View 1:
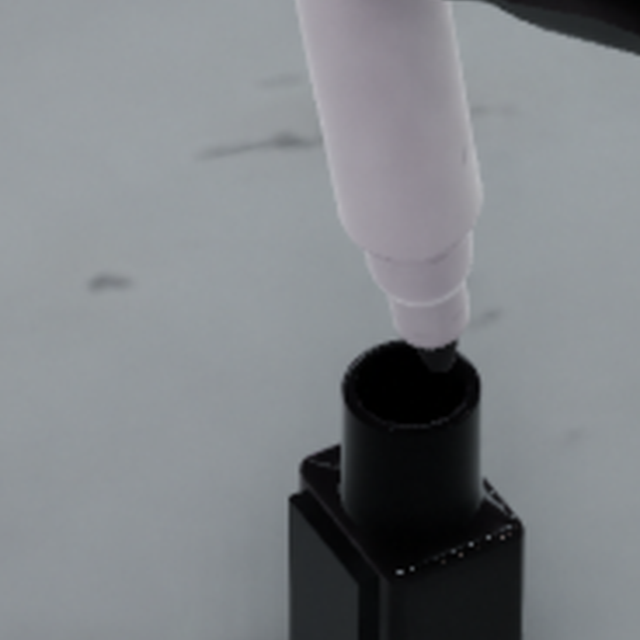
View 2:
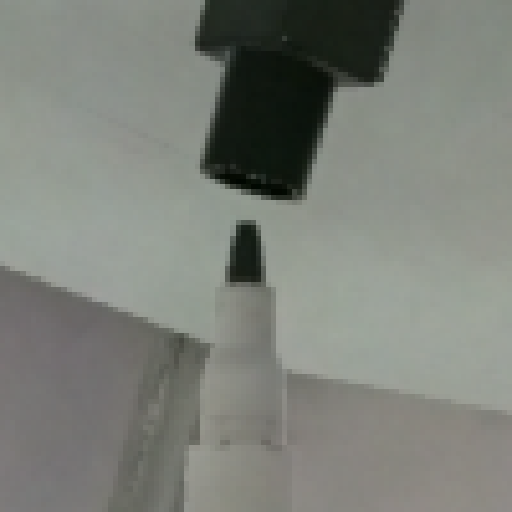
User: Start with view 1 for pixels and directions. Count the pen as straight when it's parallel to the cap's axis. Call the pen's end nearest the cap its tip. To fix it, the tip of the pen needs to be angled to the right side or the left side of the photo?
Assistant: It needs to be angled to the left side.

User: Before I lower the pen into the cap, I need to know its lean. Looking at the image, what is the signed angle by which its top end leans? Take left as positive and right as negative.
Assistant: 6°

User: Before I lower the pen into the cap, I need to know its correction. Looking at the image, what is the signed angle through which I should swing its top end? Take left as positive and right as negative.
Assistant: -6°

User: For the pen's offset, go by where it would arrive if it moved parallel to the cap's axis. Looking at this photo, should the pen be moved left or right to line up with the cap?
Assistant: It should be moved left.

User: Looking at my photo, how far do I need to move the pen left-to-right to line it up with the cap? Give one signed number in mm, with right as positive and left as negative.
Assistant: -2 mm

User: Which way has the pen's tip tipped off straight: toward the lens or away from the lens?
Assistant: Away from the lens, by 13°.

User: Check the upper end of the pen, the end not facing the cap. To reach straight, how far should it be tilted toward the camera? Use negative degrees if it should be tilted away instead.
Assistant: -13°

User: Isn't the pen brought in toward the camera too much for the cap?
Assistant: Yes

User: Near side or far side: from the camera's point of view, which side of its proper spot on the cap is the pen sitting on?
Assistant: Near side

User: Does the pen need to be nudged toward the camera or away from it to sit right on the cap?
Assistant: Away from it
